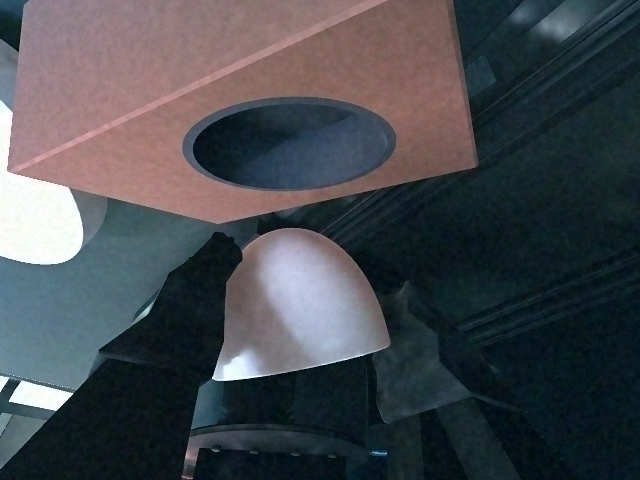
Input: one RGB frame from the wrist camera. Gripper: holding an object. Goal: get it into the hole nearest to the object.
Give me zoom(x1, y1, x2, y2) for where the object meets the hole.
zoom(100, 30, 490, 420)
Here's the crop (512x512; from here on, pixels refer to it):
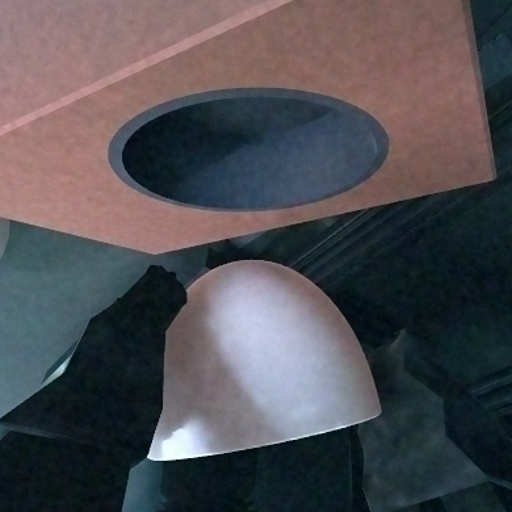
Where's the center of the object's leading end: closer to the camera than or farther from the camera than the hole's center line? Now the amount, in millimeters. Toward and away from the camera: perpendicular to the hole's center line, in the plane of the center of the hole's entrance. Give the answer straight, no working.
11.1 mm farther
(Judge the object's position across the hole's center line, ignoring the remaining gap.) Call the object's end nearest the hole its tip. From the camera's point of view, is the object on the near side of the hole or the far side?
The far side.
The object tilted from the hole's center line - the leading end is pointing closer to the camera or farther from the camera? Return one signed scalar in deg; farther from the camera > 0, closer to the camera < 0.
4.1
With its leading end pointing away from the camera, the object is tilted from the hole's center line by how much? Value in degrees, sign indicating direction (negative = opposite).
4.1
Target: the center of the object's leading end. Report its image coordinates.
[239, 264]
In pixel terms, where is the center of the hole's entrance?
[252, 167]
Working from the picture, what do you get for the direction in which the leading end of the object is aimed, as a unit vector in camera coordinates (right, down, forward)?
[-0.18, -0.95, 0.24]
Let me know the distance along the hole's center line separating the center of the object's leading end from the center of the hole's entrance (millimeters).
13.3
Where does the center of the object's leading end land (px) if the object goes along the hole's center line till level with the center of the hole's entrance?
[236, 193]
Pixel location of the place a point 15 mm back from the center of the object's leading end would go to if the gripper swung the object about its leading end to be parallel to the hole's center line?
[244, 349]
